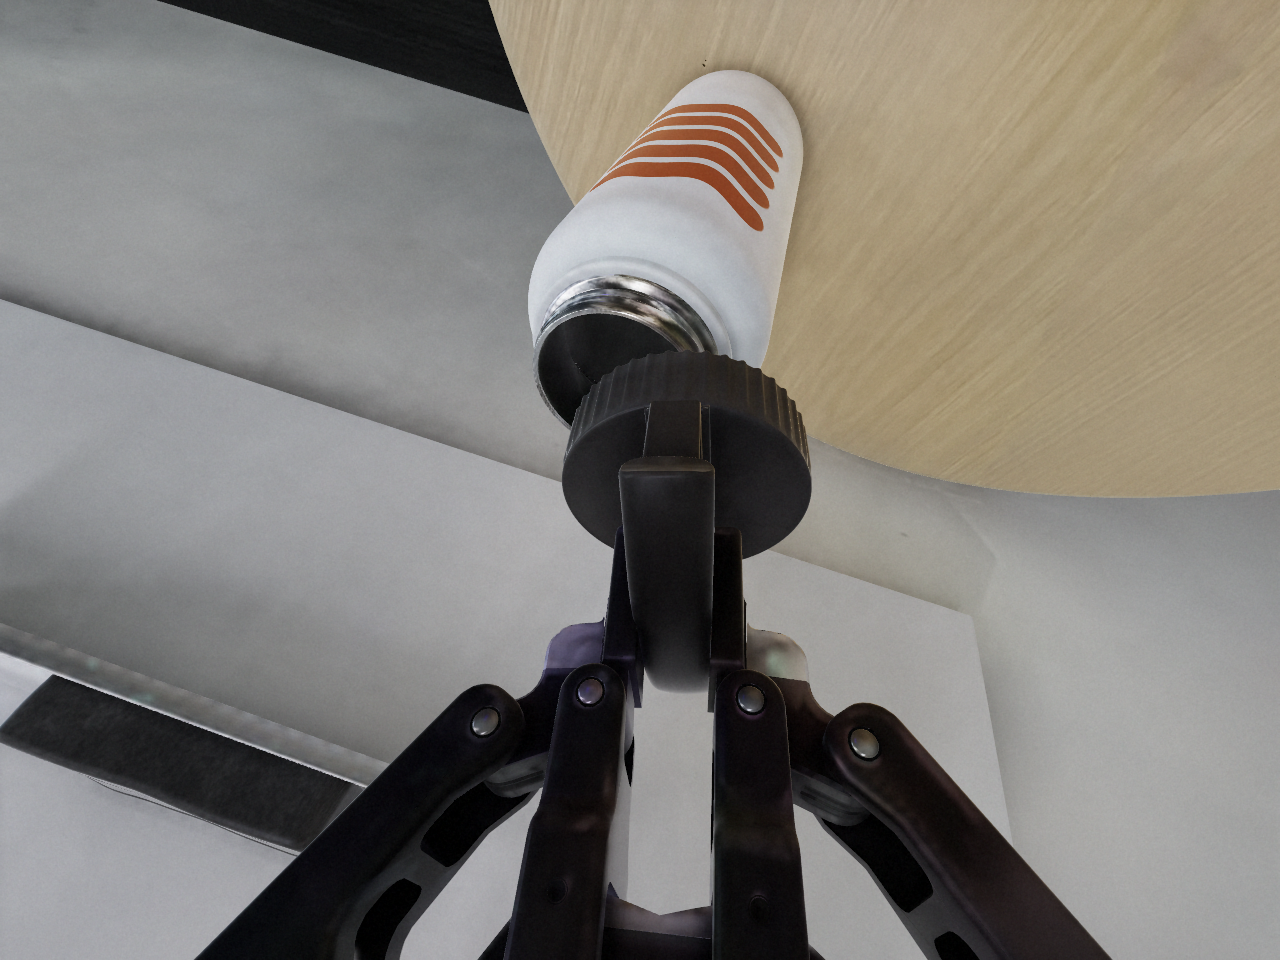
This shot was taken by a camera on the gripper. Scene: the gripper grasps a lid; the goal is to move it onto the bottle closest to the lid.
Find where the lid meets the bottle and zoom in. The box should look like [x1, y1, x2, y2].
[380, 210, 1030, 860]
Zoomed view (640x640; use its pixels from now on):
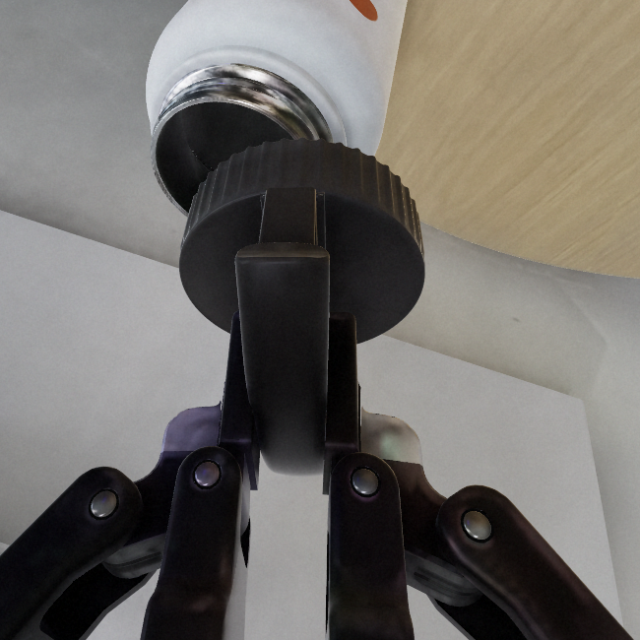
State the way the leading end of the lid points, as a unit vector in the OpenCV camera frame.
[0.09, -0.74, 0.67]
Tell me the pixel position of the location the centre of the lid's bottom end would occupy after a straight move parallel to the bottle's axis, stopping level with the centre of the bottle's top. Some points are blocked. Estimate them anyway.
(311, 199)
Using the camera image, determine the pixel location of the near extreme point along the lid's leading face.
(345, 142)
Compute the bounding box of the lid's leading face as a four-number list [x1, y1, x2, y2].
[190, 136, 418, 303]
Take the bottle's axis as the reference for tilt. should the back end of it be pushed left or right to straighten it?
left
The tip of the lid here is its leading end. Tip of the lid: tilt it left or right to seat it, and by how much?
Right by 9°
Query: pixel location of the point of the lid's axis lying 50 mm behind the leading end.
(294, 378)
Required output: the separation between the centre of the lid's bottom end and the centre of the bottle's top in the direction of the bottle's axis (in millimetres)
16.5 mm
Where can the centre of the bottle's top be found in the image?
(231, 177)
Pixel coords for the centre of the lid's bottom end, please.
(301, 233)
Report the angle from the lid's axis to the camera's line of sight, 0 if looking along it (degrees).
44°
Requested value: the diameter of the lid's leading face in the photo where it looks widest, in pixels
229 px
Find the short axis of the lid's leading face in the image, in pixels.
167 px
